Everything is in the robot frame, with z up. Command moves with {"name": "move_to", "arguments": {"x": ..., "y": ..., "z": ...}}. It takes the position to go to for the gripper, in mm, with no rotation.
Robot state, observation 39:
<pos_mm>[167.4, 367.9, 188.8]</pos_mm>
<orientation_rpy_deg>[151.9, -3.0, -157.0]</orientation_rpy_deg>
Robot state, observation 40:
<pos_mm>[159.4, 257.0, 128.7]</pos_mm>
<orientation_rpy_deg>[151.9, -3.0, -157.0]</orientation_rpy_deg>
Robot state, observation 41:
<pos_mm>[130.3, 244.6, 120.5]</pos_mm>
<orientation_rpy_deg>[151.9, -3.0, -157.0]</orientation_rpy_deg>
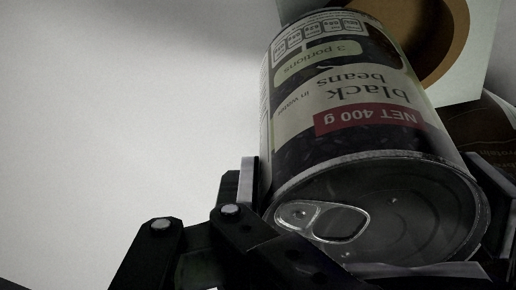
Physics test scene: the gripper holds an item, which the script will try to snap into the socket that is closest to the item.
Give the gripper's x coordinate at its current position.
130.3
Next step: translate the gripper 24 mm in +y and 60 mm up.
{"name": "move_to", "arguments": {"x": 130.3, "y": 268.6, "z": 180.5}}
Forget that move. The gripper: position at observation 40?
[159.4, 257.0, 128.7]
